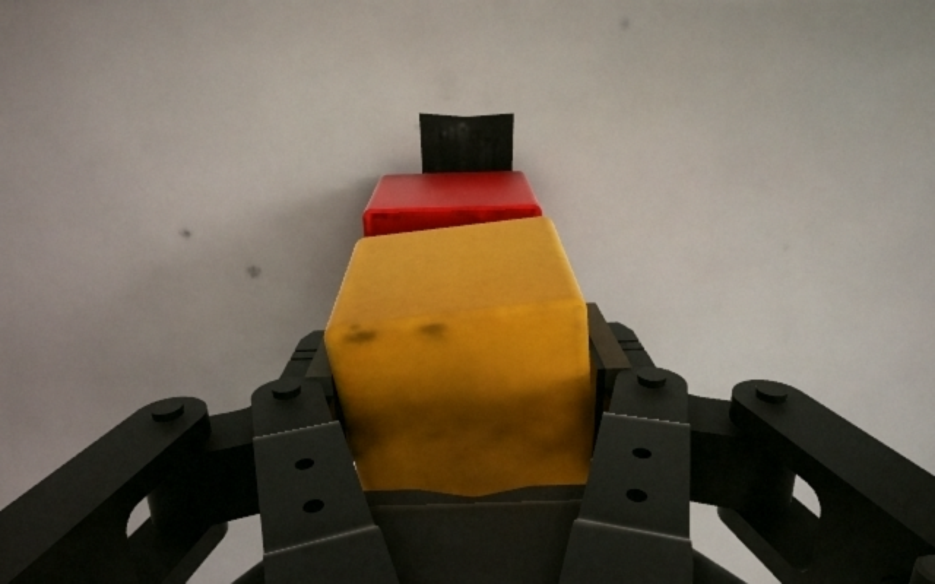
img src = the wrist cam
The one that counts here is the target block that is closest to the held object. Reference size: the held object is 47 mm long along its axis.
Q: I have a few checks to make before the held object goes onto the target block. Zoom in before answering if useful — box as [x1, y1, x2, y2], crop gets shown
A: [270, 60, 650, 440]
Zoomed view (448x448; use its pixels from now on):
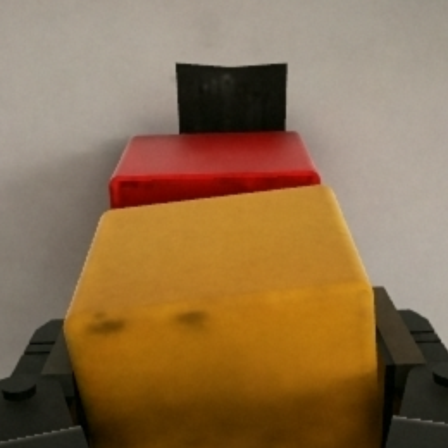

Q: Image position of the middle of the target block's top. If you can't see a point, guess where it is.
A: (217, 277)

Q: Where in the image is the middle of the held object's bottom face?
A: (229, 296)

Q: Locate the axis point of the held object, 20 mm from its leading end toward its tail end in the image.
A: (231, 345)

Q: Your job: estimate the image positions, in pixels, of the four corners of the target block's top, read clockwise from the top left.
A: (107, 180), (320, 174), (317, 365), (124, 371)

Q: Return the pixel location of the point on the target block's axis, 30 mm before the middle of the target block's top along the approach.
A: (217, 336)

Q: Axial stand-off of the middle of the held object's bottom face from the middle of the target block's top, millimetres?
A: 10.6 mm

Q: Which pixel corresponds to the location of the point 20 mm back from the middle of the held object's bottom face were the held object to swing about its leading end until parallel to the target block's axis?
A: (230, 338)

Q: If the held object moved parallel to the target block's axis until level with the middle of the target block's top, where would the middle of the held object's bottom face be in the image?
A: (228, 278)

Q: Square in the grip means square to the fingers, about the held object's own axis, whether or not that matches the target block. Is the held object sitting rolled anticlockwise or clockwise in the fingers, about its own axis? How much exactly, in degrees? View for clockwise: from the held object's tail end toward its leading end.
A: 6° anticlockwise

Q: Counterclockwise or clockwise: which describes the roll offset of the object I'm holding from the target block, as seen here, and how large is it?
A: Counterclockwise, 5°.

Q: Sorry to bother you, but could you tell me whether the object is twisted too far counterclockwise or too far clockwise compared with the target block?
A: Counterclockwise

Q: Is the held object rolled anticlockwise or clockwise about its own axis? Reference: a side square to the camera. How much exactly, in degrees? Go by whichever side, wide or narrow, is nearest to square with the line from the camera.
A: 5° anticlockwise

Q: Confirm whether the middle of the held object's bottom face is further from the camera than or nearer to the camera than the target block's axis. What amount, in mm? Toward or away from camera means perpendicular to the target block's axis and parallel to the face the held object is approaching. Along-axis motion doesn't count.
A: 0.1 mm further

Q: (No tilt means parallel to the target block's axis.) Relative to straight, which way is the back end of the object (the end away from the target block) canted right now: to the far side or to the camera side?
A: Far side

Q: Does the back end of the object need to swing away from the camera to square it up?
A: No

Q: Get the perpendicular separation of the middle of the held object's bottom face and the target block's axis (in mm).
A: 2.5
